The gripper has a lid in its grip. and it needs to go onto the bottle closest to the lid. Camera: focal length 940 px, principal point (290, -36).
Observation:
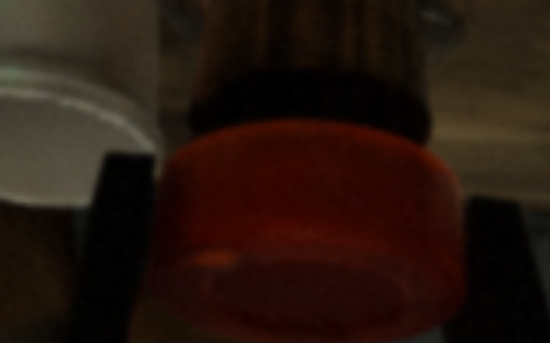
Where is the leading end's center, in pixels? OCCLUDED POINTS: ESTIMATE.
(308, 195)
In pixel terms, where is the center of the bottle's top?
(309, 127)
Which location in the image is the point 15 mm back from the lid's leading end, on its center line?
(305, 298)
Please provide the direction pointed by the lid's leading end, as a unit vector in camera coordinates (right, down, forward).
[0.04, -0.77, 0.63]
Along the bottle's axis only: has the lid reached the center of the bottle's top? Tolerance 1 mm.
No
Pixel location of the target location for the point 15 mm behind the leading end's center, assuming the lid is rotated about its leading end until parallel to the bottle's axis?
(305, 298)
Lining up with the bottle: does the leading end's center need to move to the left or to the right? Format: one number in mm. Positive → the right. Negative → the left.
0
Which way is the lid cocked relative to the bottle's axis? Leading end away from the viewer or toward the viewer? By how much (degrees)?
0°
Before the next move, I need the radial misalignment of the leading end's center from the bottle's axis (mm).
2 mm
